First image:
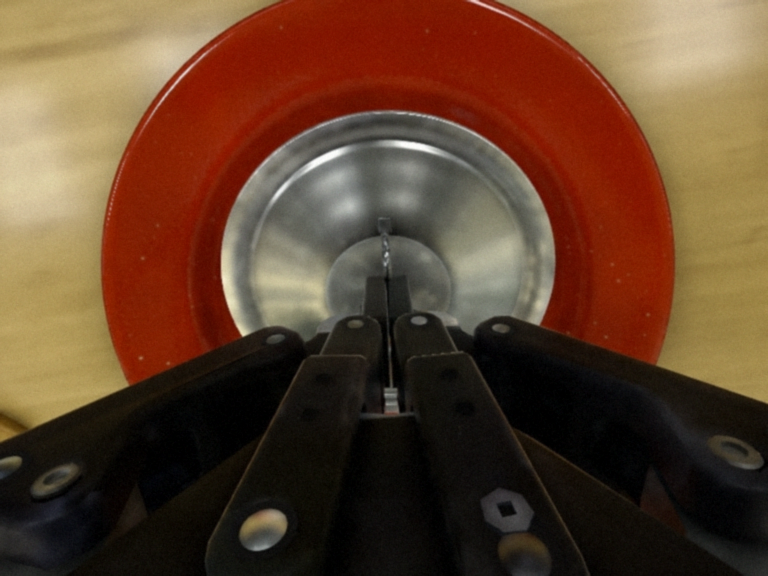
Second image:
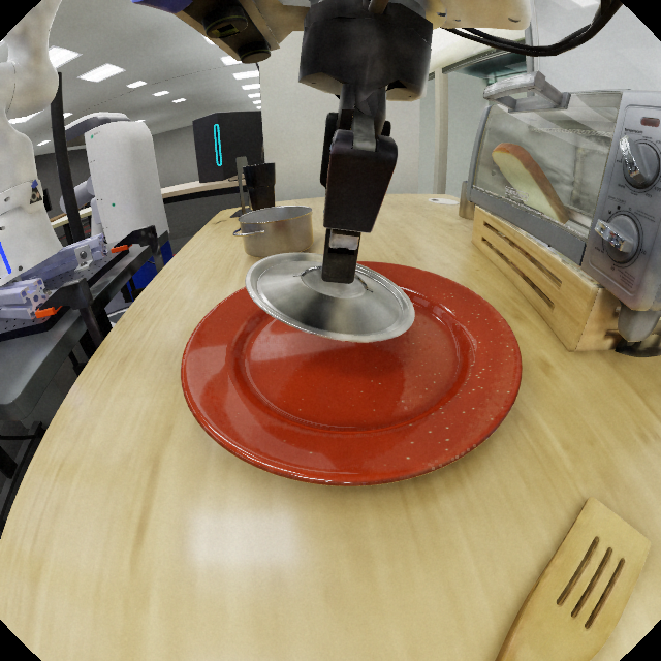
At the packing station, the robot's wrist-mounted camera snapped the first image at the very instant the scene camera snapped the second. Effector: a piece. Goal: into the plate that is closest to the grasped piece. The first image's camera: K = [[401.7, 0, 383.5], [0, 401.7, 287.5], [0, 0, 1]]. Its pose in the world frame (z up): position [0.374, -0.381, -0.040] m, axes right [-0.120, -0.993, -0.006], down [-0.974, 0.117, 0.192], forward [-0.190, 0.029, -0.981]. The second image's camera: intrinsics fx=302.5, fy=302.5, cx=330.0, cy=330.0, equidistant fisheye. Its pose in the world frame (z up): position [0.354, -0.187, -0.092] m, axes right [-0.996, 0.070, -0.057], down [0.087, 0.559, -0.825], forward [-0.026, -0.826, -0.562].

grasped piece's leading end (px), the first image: x=387, y=283
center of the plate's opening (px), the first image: x=387, y=301
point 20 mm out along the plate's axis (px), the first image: x=387, y=313
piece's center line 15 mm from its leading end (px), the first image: x=388, y=302
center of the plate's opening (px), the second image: x=350, y=322
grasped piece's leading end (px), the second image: x=330, y=293
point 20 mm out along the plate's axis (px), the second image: x=349, y=299
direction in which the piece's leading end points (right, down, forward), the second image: [-0.23, 0.80, 0.55]
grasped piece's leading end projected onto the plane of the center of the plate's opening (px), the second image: x=332, y=323
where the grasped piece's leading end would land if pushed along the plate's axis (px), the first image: x=387, y=273

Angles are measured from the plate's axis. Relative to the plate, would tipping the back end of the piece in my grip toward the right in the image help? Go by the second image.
No

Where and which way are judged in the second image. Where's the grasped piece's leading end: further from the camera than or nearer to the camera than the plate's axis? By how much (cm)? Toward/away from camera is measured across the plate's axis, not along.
0.0 cm

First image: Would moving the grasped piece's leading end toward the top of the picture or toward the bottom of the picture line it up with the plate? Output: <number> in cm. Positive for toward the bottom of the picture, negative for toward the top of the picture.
+1.3

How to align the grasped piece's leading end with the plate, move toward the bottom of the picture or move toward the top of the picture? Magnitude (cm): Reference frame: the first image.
down, 1.3 cm
